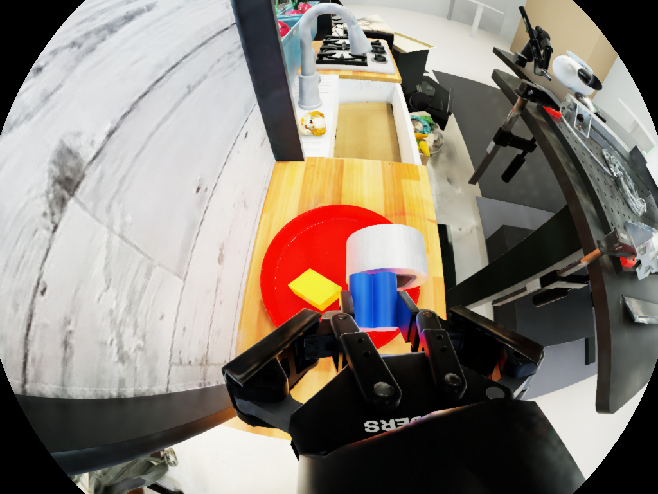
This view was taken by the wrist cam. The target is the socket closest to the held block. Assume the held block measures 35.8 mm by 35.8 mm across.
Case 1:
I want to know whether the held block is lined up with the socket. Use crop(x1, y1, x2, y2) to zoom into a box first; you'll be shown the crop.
crop(270, 200, 440, 370)
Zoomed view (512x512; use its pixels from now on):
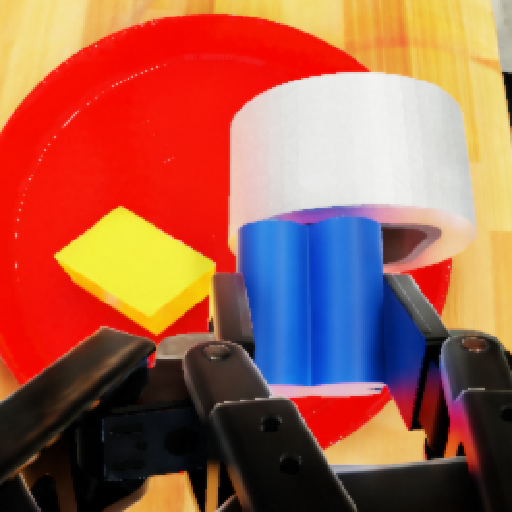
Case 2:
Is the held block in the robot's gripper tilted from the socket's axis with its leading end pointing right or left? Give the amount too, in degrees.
0.3° left
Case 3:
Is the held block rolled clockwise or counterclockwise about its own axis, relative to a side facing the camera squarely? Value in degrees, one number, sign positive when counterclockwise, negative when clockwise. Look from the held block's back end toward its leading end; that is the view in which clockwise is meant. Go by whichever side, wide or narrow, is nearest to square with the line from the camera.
+1.2
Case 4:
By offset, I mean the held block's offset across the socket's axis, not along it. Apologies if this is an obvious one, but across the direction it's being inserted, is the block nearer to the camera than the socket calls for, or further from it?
nearer
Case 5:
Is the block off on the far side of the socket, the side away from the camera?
No
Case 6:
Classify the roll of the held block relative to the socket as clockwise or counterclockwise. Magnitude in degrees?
11.2° counterclockwise
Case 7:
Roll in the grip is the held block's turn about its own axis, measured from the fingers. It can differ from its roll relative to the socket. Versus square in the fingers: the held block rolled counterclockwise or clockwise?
counterclockwise
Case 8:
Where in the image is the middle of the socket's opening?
(353, 247)
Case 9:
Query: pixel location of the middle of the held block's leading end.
(309, 239)
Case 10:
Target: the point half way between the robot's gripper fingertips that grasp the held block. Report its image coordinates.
(308, 308)
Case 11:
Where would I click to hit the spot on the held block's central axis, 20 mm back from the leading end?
(310, 316)
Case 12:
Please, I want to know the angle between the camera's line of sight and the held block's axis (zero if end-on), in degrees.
73.1
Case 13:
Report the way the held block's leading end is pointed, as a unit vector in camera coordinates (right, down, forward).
[0.04, -0.91, 0.42]
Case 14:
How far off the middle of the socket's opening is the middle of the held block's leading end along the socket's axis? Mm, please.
4.8 mm
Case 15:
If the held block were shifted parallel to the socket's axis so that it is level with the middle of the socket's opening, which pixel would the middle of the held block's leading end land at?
(309, 222)
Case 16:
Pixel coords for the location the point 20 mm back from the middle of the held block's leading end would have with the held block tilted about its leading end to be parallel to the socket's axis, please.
(310, 316)
